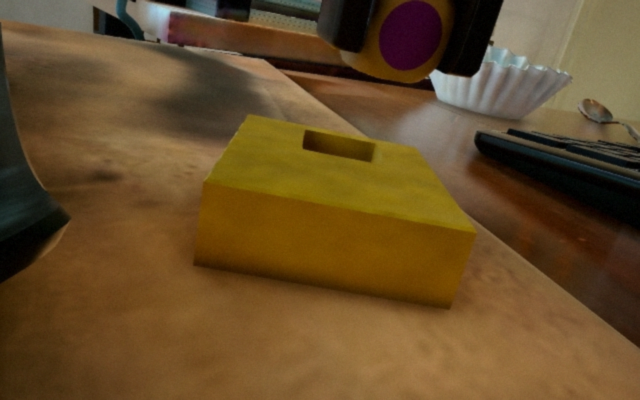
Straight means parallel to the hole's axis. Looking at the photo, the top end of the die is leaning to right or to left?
right

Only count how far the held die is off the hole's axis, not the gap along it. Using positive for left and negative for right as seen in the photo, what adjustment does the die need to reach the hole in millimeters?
+5.3 mm

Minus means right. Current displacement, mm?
-5.3 mm

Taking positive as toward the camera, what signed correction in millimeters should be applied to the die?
-5.3 mm

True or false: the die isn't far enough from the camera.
True

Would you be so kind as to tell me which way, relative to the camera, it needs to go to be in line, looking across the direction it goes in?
Away from the camera

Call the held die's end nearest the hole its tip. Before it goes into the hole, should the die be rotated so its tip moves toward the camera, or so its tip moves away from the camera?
It should be rotated so its tip moves toward the camera.
